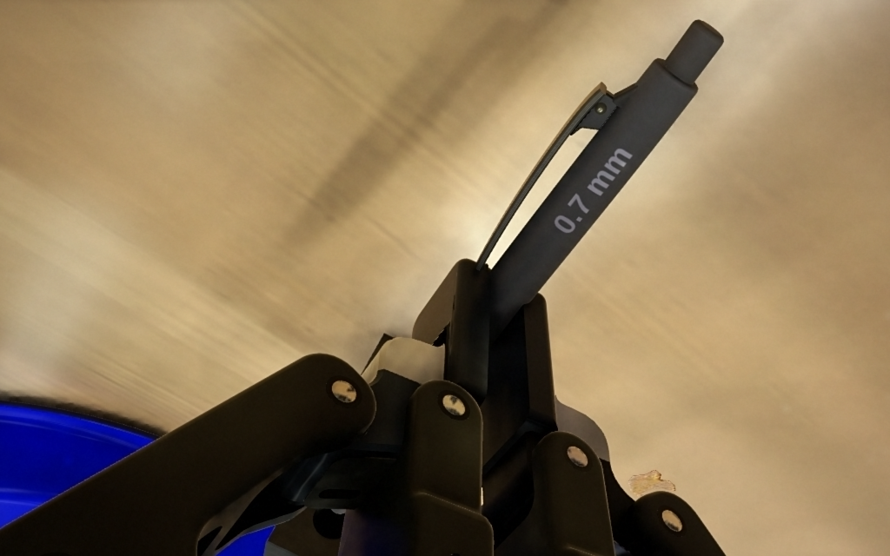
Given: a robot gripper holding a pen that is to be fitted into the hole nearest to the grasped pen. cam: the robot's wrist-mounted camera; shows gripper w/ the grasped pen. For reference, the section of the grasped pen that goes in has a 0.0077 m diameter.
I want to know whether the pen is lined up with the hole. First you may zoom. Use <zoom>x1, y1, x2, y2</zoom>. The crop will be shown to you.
<zoom>290, 456, 390, 556</zoom>
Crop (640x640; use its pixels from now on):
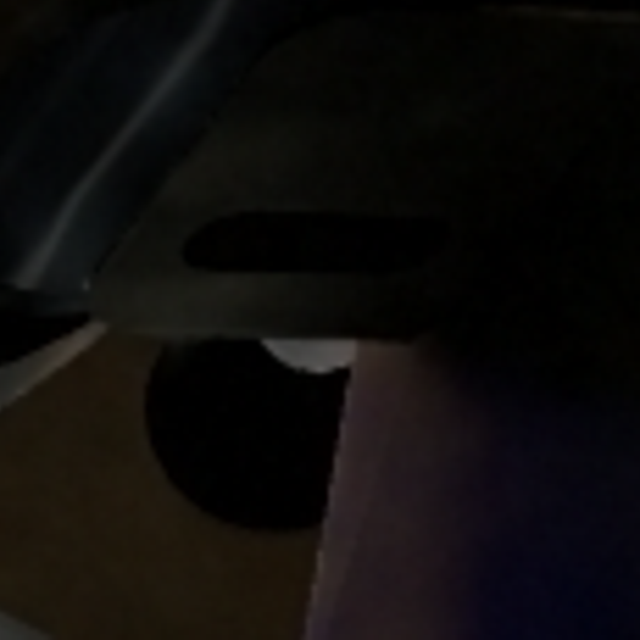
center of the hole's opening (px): [274, 408]
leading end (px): [299, 332]
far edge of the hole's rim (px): [308, 294]
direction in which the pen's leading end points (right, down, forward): [-0.50, 0.71, 0.50]

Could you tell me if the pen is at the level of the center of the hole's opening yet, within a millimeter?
no
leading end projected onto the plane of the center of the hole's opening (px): [276, 410]

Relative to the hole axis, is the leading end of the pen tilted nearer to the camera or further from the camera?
nearer

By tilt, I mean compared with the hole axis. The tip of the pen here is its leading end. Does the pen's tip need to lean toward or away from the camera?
It needs to lean away from the camera.

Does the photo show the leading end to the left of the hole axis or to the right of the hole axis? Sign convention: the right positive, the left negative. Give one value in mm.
0

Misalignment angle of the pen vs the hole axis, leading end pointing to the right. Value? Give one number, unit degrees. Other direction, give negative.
-15

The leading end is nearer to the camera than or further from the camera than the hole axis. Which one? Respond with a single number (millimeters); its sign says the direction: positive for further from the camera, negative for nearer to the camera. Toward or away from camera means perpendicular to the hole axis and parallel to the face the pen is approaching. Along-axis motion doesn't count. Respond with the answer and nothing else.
0
